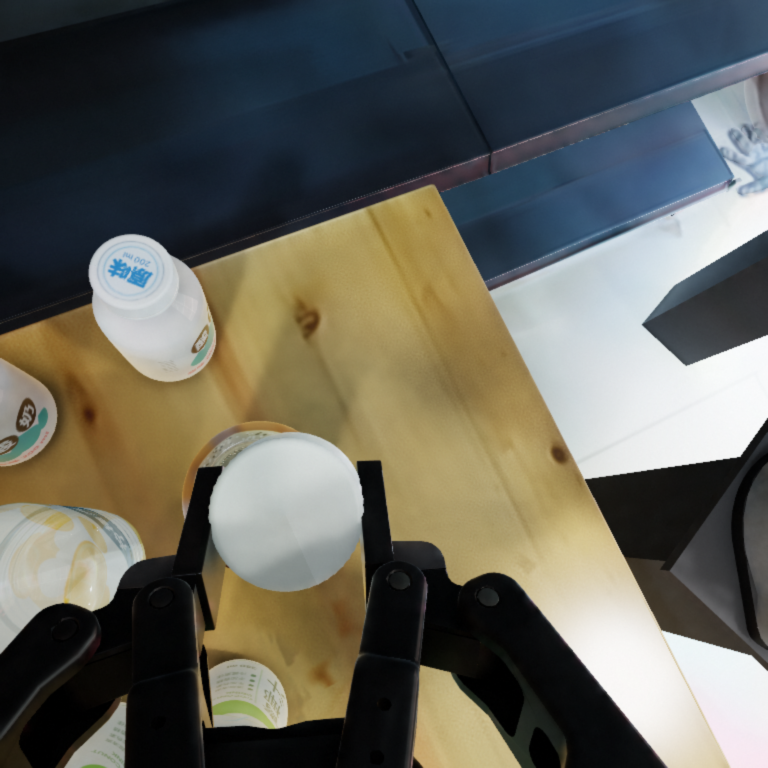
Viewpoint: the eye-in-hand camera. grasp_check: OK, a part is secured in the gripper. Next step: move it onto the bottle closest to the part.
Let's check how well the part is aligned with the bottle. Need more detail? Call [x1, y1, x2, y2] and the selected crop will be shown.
[140, 360, 420, 640]
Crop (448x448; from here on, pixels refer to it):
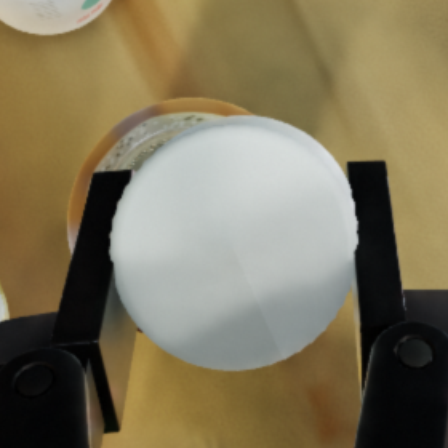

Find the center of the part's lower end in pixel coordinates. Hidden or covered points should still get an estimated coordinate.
(243, 230)

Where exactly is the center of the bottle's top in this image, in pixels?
(183, 203)

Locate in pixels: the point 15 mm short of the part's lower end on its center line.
(234, 247)

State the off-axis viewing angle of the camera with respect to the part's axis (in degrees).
12°

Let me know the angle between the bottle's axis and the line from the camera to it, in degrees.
4°

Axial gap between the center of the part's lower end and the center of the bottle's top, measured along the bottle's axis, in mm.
Can't tell exactly from nearly end-on: about 30 to 52 mm. A look from the side would help.

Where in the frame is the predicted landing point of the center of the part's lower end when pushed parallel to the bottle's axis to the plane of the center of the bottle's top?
(239, 235)

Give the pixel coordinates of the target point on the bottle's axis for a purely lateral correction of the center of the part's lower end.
(175, 190)

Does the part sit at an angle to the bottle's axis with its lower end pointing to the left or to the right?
Right

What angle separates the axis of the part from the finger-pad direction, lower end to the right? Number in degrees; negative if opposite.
2

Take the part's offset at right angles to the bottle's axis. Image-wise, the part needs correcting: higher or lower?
Higher

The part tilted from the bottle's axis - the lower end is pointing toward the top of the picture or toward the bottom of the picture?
Up
